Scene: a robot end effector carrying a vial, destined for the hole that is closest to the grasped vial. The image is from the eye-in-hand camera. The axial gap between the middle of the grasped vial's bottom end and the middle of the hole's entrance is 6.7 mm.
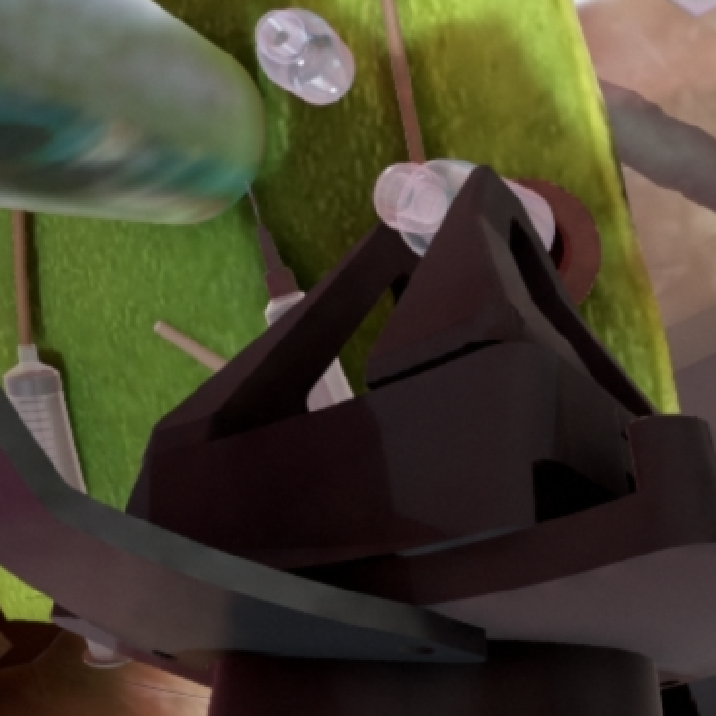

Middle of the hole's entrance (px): (525, 252)
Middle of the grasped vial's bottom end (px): (516, 232)
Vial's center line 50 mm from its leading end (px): (402, 194)
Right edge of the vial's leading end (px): (556, 228)
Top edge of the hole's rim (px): (525, 207)
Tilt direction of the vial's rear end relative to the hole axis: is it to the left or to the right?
Left
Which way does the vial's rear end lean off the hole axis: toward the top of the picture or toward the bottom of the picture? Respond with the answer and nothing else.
Up
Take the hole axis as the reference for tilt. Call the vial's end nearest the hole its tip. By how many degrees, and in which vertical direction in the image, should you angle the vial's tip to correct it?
9° up
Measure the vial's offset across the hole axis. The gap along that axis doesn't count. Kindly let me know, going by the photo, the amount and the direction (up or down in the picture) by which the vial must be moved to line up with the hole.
Down, 5.6 mm
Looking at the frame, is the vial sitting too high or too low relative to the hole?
Too high
